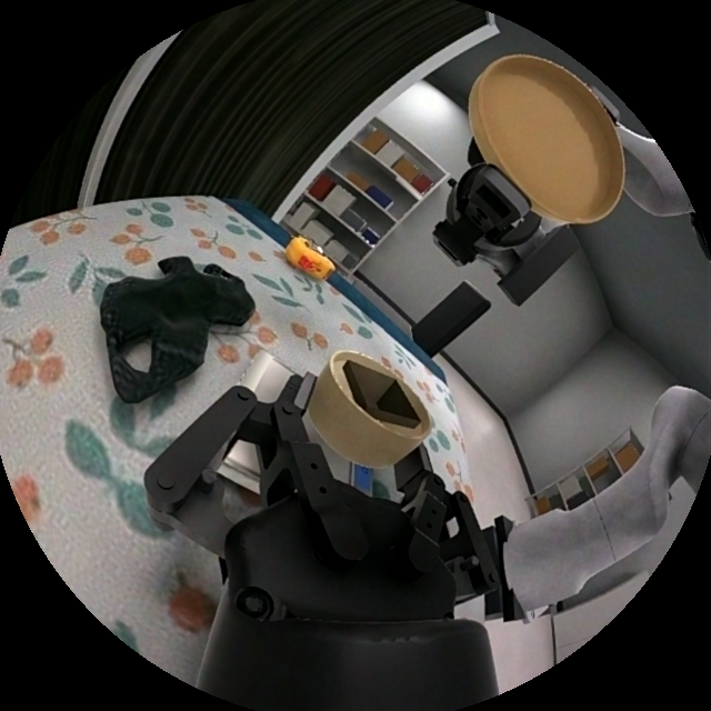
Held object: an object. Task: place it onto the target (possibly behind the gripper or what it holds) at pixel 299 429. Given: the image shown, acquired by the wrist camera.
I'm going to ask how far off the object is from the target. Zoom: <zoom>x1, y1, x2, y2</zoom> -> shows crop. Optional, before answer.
<zoom>120, 290, 430, 600</zoom>
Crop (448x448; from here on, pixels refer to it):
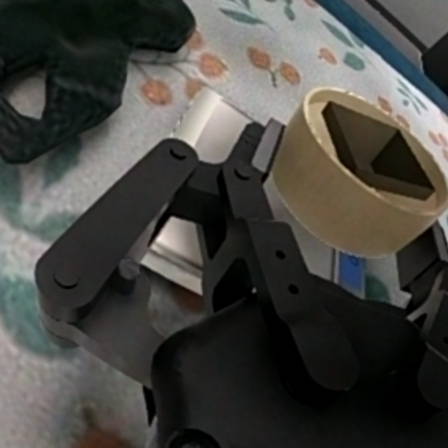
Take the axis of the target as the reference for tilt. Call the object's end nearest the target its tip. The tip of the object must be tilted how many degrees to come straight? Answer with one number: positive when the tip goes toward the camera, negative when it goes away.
-4°
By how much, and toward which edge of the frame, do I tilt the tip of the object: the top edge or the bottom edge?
11° toward the top edge
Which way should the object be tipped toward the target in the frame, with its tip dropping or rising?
rising
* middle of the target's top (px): (259, 201)
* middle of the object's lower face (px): (341, 194)
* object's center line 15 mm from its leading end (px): (362, 169)
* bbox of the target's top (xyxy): [116, 83, 345, 333]
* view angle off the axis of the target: 43°
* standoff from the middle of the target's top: 39 mm
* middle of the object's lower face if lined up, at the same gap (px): (309, 158)
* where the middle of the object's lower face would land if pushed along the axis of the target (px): (286, 231)
